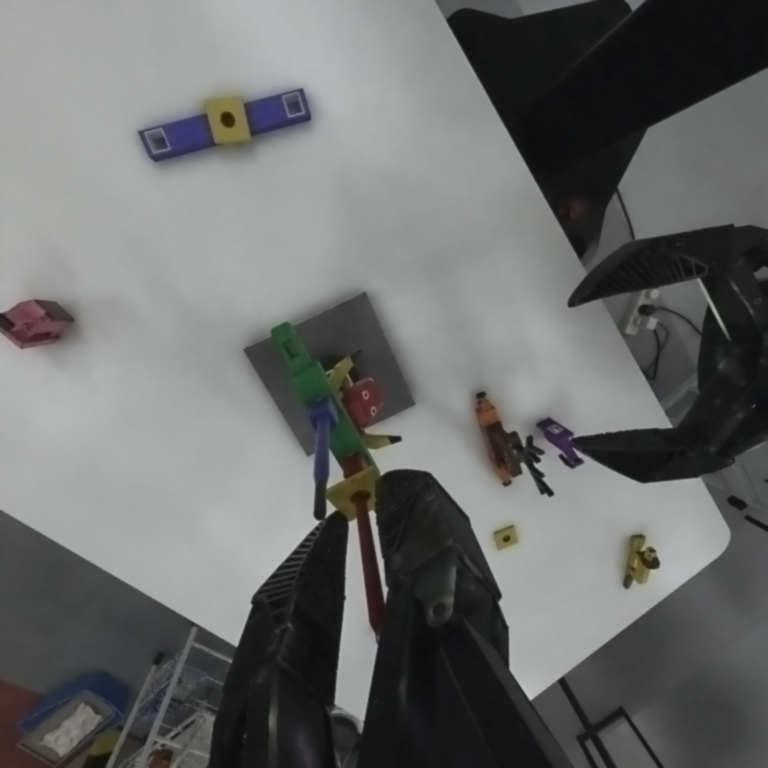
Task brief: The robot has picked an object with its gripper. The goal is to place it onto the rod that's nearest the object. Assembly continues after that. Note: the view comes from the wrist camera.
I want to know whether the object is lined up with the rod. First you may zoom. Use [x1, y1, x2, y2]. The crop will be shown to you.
[300, 430, 420, 550]
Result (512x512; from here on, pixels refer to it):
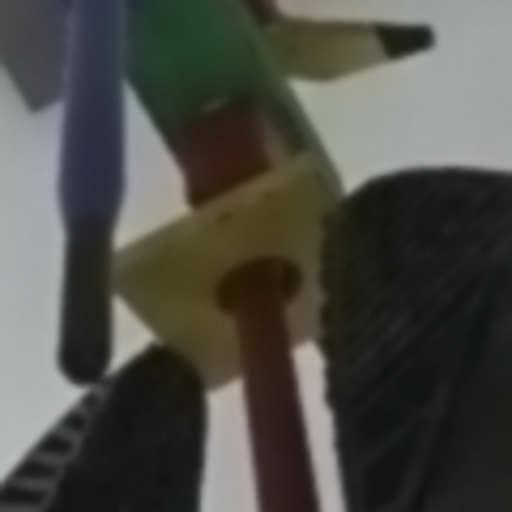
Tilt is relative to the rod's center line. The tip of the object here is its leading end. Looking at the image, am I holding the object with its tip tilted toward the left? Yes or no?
Yes
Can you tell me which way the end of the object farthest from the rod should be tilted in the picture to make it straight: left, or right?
Left
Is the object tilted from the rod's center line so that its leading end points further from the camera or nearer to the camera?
nearer
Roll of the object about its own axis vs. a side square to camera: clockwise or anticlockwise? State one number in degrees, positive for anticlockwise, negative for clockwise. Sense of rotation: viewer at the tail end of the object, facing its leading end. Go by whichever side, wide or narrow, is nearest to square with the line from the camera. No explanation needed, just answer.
16
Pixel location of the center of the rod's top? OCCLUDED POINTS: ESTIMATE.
x=244, y=213
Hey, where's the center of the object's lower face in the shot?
x=254, y=265
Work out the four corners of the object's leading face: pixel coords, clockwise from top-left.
x=98, y=258, x=308, y=148, x=395, y=273, x=204, y=373
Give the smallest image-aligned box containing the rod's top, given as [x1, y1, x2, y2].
[181, 155, 306, 269]
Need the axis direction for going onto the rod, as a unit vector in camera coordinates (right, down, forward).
[-0.16, -0.27, 0.95]
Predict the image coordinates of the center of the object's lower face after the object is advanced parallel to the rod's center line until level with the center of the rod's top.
x=246, y=214
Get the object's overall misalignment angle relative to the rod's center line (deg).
17°
